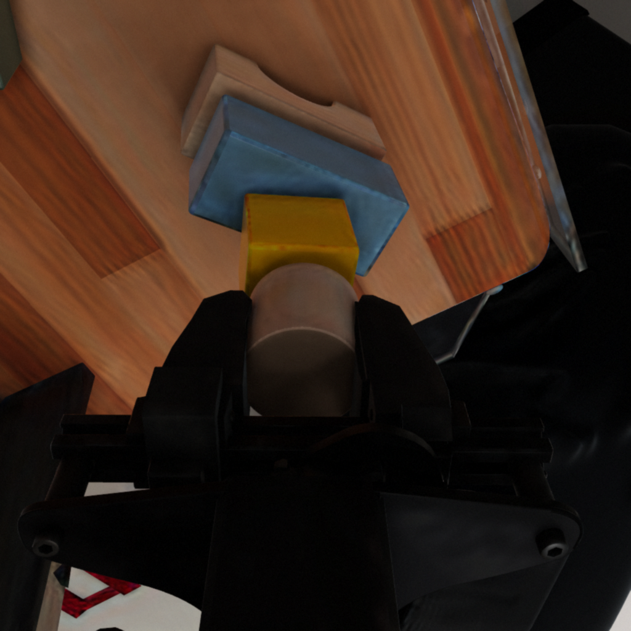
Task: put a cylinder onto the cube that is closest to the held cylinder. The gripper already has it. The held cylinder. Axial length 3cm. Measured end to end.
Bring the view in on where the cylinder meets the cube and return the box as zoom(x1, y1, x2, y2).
zoom(160, 210, 430, 480)
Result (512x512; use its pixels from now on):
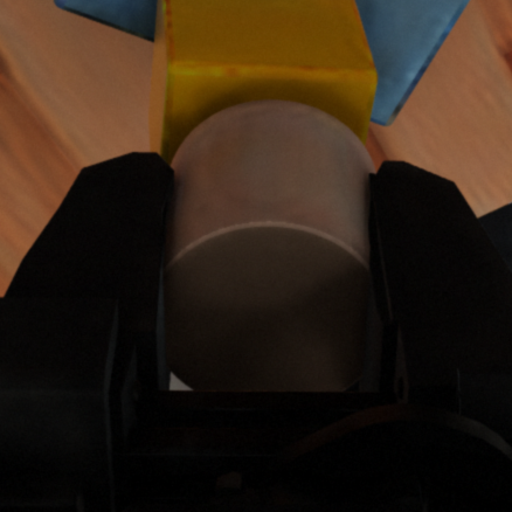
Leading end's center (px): (272, 188)
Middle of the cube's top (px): (264, 154)
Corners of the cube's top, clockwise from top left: (167, 65), (381, 74), (350, 235), (153, 230)
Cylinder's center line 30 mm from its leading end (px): (271, 323)
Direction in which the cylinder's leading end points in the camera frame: [-0.01, -0.55, 0.84]
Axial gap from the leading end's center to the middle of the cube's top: 8.1 mm
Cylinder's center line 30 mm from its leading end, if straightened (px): (299, 335)
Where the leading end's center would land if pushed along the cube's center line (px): (266, 155)
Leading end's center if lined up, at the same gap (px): (270, 188)
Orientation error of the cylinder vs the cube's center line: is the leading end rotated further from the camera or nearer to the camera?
Further
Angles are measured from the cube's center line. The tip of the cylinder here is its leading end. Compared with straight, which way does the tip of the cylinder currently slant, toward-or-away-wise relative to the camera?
Away from the camera
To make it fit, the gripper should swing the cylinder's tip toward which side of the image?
Left
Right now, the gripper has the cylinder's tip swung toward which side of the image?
Right
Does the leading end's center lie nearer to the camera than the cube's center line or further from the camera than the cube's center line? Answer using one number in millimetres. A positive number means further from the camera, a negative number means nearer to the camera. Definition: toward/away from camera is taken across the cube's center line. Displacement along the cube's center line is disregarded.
0.2
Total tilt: 8°
